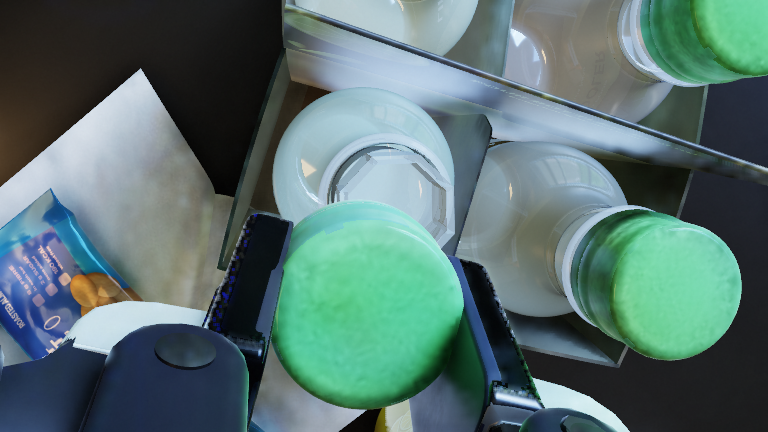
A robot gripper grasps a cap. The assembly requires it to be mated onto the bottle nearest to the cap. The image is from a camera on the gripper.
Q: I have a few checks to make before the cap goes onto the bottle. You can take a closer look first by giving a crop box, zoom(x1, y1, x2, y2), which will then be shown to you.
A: zoom(150, 22, 560, 432)
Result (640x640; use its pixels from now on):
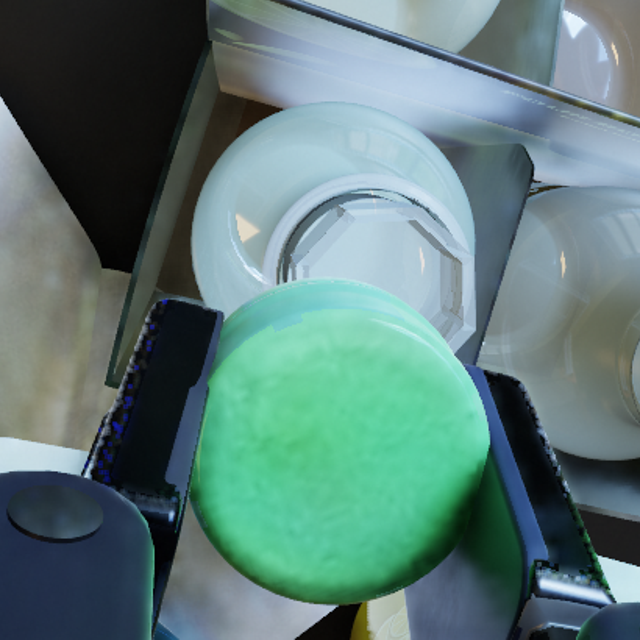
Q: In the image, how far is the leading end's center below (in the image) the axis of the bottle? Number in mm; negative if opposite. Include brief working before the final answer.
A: Leading end at (324, 410), bottle at (387, 299)
Gap along the axis ≈ 13.9 mm
Pushed straight on, it lands at (314, 380)
Its miss has a component of 80.0 px down in the image
Scale that way ≈ 9.11 px/mm
Offset = 80.0 / 9.11 = 8.8 mm
=> 8.8
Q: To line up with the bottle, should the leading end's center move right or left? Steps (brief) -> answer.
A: Leading end at (324, 410), bottle at (387, 299)
Gap along the axis ≈ 13.9 mm
Pushed straight on, it lands at (314, 380)
Its miss has a component of 72.4 px left
Scale that way ≈ 9.2 px/mm
Offset = 72.4 / 9.2 = 7.9 mm
=> Right
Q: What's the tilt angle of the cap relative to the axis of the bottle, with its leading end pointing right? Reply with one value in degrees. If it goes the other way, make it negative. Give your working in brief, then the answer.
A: Leading end at (324, 410)
10 mm back along its center line: (332, 437)
If it were straight, that would be at (333, 437)
The difference has a component of 0.0 px left
At about 11.53 px/mm, that's 0.0 / 11.53 = 0.0 mm
Its back end leans asin(0.0 / 10) = 0° that way
=> 0
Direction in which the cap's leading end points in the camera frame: [-0.11, -0.14, 0.98]
